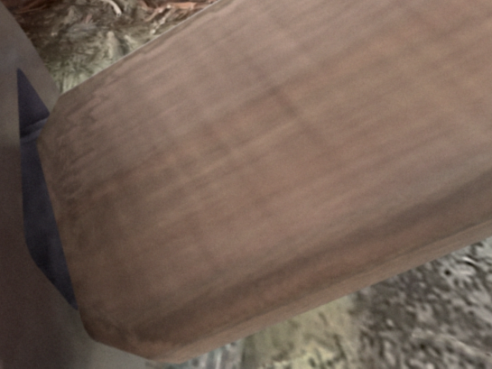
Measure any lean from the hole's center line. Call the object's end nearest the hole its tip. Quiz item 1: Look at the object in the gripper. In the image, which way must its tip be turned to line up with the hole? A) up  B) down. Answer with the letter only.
A
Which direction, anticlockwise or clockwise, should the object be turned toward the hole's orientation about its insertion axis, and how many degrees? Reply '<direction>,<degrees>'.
clockwise,18
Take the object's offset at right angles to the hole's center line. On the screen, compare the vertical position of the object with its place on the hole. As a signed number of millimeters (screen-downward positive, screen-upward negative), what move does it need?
-13 mm
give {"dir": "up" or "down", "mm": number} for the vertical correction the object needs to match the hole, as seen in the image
{"dir": "up", "mm": 13}
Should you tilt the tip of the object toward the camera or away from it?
toward
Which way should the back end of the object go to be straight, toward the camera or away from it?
Away from the camera, by 7°.
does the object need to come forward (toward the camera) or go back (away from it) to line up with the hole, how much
back, 2 mm
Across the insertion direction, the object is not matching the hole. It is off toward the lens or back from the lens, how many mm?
Toward the lens, 2 mm.
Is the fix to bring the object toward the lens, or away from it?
Away from the lens, 2 mm.
